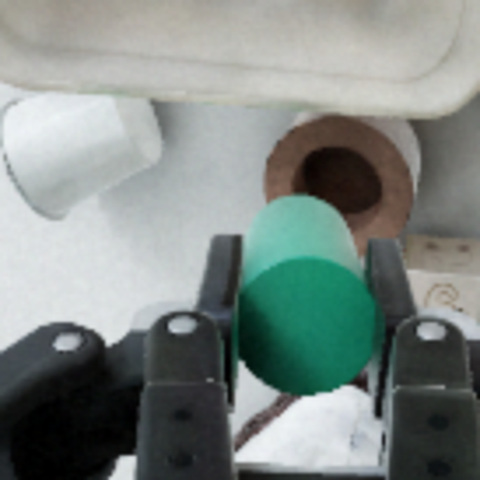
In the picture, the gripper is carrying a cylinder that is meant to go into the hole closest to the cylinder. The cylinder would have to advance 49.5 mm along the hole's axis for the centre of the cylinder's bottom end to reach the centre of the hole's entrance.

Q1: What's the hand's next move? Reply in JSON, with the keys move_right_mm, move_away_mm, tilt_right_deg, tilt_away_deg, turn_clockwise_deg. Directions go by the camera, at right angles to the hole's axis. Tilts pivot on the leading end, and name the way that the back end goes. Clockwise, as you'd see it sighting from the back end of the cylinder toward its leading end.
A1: {"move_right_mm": 2.9, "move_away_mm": 1.3, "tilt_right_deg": -7, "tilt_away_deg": 15, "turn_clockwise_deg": 0}
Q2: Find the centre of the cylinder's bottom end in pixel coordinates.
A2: (298, 248)
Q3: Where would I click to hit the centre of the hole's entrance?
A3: (337, 191)
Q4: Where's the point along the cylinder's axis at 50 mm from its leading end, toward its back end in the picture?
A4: (303, 308)
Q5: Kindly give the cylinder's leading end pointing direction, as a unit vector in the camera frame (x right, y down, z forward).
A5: [0.11, -0.28, 0.96]
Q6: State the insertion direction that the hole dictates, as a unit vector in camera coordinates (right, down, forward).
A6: [0.32, -0.44, 0.84]
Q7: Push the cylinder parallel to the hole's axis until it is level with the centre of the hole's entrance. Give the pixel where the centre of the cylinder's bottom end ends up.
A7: (330, 183)
